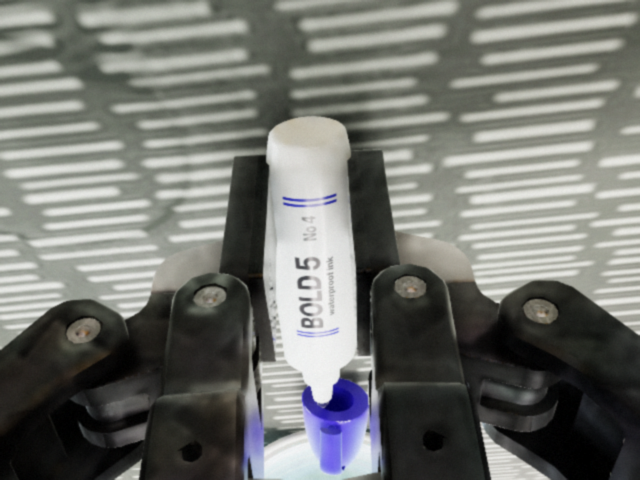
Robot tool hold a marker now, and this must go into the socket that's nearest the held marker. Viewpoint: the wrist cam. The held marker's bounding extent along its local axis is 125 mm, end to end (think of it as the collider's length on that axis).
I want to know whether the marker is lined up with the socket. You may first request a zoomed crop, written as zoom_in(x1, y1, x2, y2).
zoom_in(280, 330, 400, 450)
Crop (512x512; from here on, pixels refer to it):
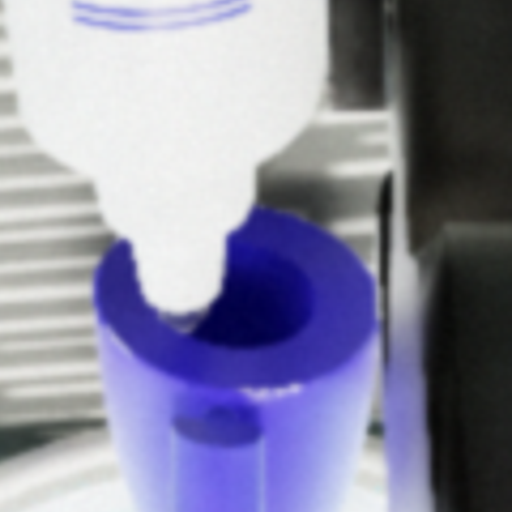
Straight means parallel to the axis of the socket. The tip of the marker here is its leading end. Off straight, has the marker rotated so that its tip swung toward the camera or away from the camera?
Away from the camera
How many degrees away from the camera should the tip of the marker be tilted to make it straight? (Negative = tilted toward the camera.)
-2°
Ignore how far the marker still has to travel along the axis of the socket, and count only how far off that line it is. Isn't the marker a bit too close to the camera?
Yes
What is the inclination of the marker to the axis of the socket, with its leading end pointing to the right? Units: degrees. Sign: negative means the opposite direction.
1
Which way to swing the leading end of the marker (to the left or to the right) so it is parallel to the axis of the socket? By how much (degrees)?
1° left
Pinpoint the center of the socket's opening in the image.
x=236, y=296
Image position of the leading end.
x=184, y=327
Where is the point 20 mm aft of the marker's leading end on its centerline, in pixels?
x=176, y=211
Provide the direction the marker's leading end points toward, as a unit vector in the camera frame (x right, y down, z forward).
[0.03, 0.61, 0.79]
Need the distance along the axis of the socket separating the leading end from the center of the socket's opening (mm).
0.8
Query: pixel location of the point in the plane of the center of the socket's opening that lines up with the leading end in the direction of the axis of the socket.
x=184, y=332
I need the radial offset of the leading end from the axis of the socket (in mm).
5.0
